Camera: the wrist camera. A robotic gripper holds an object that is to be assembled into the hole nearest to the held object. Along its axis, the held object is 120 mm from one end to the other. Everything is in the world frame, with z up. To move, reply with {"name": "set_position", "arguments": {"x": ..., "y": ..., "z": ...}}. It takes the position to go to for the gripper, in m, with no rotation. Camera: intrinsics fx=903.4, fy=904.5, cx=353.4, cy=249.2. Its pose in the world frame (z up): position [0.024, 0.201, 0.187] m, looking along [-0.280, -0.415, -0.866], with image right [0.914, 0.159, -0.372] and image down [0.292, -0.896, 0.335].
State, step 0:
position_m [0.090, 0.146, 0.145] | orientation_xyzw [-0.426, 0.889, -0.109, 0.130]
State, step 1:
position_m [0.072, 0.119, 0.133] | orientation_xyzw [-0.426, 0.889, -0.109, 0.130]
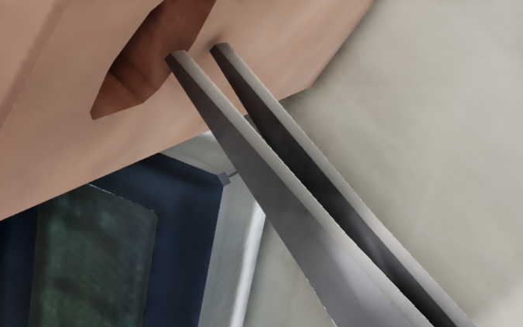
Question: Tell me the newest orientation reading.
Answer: [-0.426, 0.889, -0.109, 0.130]
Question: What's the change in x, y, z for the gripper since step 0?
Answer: [-0.018, -0.027, -0.012]
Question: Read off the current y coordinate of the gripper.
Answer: 0.119
